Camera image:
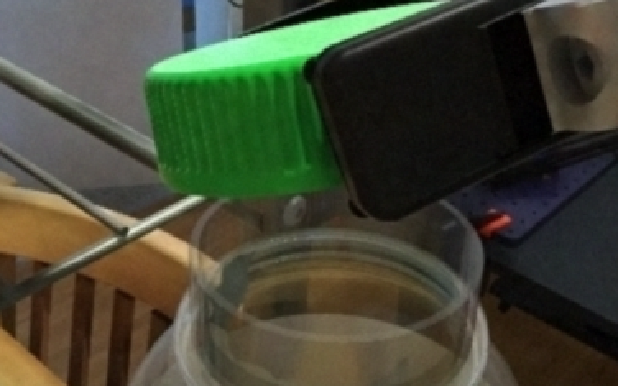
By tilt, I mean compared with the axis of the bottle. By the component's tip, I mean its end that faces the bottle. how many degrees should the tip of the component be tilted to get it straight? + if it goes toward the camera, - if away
-14°

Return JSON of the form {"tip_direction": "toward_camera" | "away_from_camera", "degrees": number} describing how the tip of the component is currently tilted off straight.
{"tip_direction": "toward_camera", "degrees": 14}

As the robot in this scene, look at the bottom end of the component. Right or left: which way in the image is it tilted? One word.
right

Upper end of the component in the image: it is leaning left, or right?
left

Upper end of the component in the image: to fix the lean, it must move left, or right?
right
